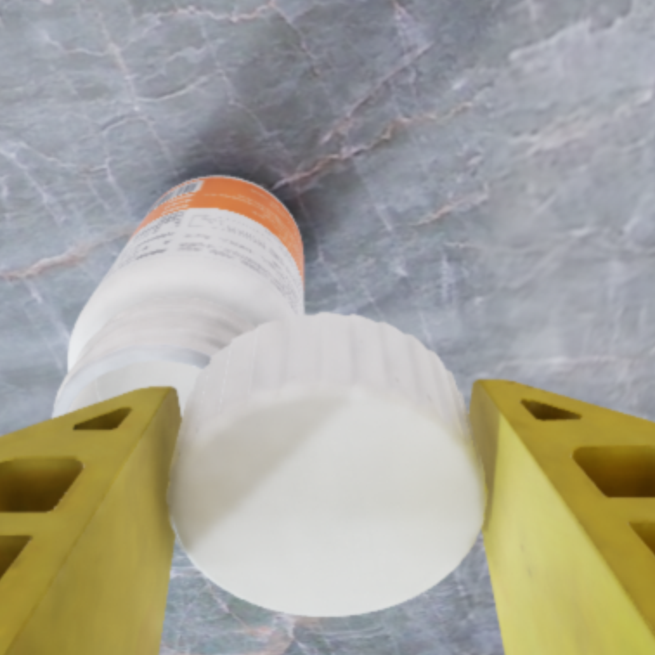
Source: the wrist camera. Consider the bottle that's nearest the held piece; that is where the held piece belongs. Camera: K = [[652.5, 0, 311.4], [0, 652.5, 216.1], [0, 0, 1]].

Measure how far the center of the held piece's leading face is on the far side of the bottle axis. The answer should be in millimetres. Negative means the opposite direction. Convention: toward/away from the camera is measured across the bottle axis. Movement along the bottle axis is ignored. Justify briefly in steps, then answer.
Leading end at [324, 431], bottle at [164, 448]
Gap along the axis ≈ 3.2 mm
Pushed straight on, it lands at [324, 418]
Its miss has a component of 46.6 px nearer to the camera
Scale that way ≈ 5.37 px/mm
Offset = 46.6 / 5.37 = 8.7 mm
Answer: -8.7
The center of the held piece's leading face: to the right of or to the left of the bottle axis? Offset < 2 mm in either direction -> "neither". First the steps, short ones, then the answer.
Leading end at [324, 431], bottle at [164, 448]
Gap along the axis ≈ 3.2 mm
Pushed straight on, it lands at [324, 418]
Its miss has a component of 154.8 px to the right
Scale that way ≈ 6.5 px/mm
Offset = 154.8 / 6.5 = 23.8 mm
Answer: right
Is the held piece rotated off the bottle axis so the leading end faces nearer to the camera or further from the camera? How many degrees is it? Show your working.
Leading end at [324, 431]
10 mm back along its center line: [325, 484]
If it were straight, that would be at [327, 480]
The difference has a component of 4.6 px further from the camera
At about 6.03 px/mm, that's 4.6 / 6.03 = 0.8 mm
Its rear end leans asin(0.8 / 10) = 5° that way, so its leading end points nearer to the camera
Answer: nearer, 5°
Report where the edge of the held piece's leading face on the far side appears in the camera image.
[305, 531]
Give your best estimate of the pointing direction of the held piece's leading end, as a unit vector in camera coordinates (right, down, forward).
[0.00, -0.41, 0.91]
